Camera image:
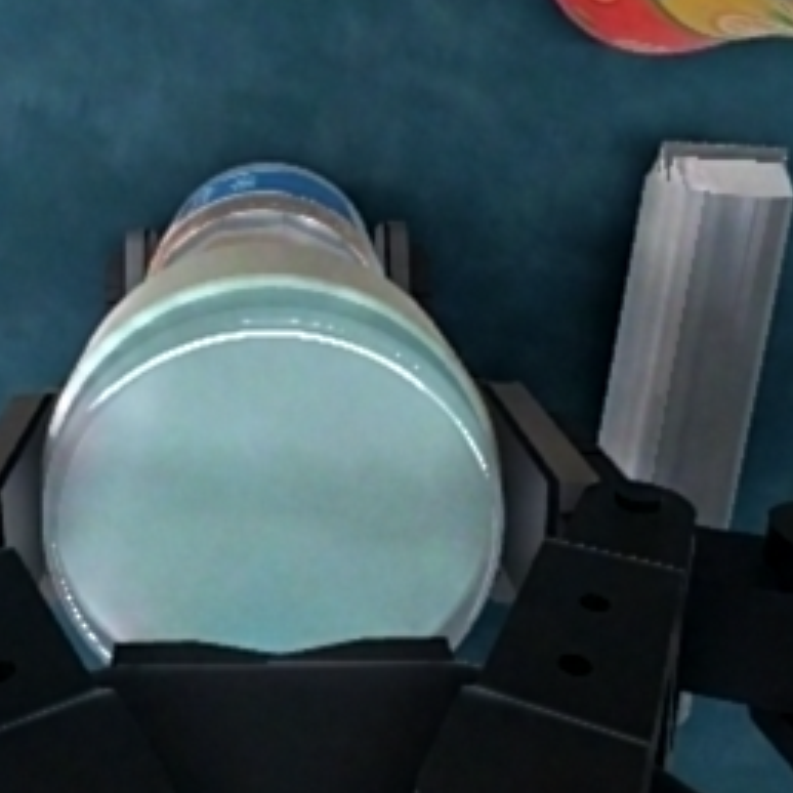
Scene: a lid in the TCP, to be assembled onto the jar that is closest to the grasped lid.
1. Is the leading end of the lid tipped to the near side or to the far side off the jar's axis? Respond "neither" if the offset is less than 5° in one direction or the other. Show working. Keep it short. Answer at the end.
If it were straight, the lid would be seen about 25° from end-on
It's seen about 24° from end-on
Its tail end leans 25 - 24 = 1° to the near side, so its leading end points to the far side
So: neither

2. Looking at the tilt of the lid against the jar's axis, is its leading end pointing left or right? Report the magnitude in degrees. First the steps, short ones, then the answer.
Leading end at (266,437)
30 mm back along its center line: (271,528)
If it were straight, that would be at (266,532)
The difference has a component of 5.6 px right
At about 7.29 px/mm, that's 5.6 / 7.29 = 0.8 mm
Its tail end leans asin(0.8 / 30) = 2° that way, so its leading end points left
So: left, 2°

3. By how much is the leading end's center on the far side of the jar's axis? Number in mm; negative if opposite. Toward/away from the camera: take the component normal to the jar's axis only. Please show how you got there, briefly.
Leading end at (266,437), jar at (264,349)
Gap along the axis ≈ 60.6 mm
Pushed straight on, it lands at (266,324)
Its miss has a component of 25.4 px to the near side
Scale that way ≈ 4.03 px/mm
Offset = 25.4 / 4.03 = 6.3 mm
So: -6.3

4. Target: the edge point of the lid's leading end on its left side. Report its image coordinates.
(67,436)

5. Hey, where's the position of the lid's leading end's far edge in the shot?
(265,614)

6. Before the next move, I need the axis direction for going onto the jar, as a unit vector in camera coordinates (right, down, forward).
[0.04, -0.23, 0.97]

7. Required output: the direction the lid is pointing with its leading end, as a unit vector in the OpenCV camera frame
[0.02, -0.21, 0.98]
